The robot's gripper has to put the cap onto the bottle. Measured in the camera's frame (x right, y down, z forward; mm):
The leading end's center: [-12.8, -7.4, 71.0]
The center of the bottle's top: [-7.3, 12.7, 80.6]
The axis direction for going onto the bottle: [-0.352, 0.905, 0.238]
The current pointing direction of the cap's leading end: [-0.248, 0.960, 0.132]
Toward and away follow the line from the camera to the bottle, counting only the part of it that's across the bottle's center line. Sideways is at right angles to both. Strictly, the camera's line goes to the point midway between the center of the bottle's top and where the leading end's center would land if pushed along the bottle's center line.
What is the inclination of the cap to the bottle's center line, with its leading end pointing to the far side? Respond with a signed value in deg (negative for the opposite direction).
-7
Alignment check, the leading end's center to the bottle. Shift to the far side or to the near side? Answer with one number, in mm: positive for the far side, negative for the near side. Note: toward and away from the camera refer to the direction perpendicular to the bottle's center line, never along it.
4
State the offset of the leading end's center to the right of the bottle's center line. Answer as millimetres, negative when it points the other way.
-13
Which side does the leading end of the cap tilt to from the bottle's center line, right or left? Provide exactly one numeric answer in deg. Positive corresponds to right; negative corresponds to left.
6
